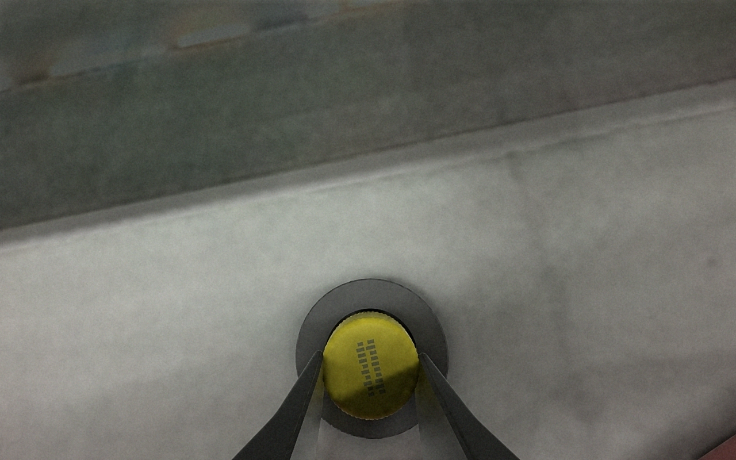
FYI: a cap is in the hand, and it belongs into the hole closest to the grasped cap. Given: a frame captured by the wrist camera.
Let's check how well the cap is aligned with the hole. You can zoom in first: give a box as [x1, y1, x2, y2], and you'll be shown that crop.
[230, 220, 440, 430]
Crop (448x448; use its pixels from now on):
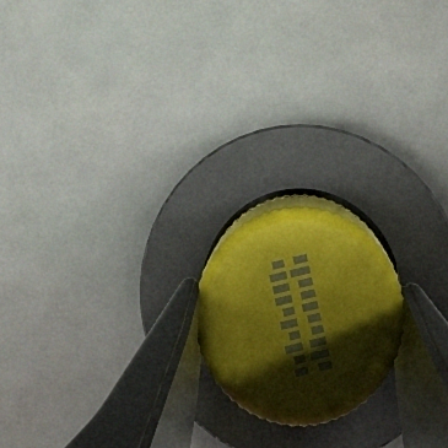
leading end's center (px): [298, 288]
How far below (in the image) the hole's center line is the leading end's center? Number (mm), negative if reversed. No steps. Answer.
-0.6
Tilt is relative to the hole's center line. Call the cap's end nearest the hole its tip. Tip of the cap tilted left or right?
Left
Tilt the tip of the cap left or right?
Right
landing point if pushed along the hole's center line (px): [299, 287]
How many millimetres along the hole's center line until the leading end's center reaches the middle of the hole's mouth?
Unclear from nearly end-on: about 0 to 10 mm. A look from the side would help.
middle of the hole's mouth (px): [300, 290]
